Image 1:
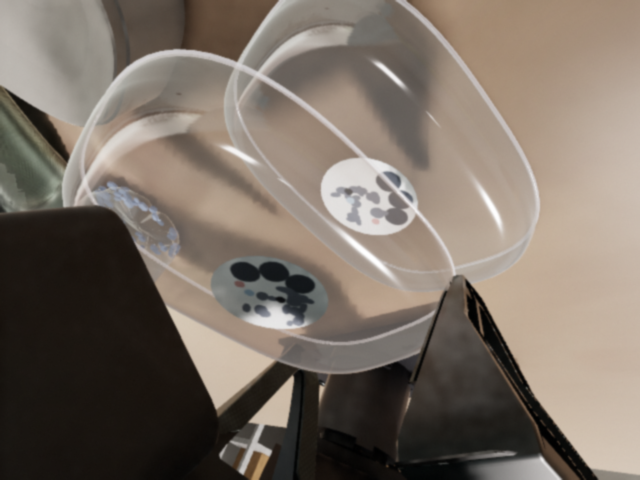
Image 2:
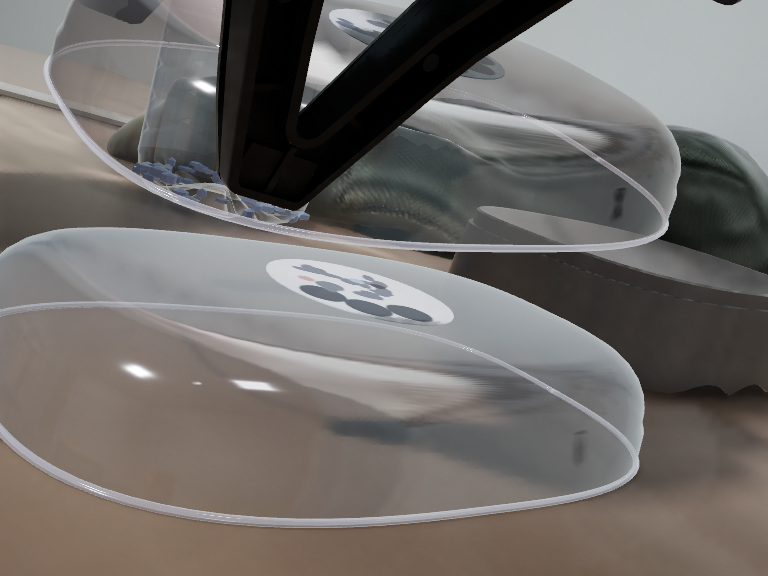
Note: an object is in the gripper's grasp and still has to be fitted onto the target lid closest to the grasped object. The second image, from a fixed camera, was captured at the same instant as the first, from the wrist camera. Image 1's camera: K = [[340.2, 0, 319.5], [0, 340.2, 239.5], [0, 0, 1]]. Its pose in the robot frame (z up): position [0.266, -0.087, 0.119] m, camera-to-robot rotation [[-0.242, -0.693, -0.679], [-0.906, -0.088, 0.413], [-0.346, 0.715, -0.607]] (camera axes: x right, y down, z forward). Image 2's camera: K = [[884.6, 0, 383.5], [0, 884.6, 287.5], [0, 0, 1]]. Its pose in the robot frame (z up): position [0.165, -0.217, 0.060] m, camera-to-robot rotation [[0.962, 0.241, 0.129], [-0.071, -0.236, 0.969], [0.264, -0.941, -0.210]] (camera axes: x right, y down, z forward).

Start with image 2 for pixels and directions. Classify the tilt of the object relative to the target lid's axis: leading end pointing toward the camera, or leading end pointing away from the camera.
away

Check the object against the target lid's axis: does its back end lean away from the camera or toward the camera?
toward

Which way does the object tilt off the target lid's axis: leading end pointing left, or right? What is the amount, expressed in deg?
left, 3.0 degrees

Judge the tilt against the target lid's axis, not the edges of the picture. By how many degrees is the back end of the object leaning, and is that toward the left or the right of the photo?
3.0°, toward the right.

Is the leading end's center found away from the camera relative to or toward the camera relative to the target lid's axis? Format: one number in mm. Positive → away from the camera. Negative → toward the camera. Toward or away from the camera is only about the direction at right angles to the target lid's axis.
25

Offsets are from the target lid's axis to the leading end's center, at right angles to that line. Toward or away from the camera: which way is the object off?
Away from the camera

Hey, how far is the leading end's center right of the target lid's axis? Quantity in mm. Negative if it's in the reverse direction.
-3

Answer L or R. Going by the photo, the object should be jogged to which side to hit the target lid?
R
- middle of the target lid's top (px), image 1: [367, 200]
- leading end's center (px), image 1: [282, 247]
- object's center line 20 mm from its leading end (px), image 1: [270, 291]
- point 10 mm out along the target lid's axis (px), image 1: [359, 218]
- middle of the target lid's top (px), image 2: [359, 289]
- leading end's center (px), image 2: [385, 141]
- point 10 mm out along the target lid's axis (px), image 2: [373, 240]
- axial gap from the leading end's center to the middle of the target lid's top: 28 mm
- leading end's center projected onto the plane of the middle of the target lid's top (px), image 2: [352, 262]
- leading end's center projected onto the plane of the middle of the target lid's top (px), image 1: [309, 199]

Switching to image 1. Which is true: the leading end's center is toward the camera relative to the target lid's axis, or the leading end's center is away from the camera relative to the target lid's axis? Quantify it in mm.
away, 13 mm
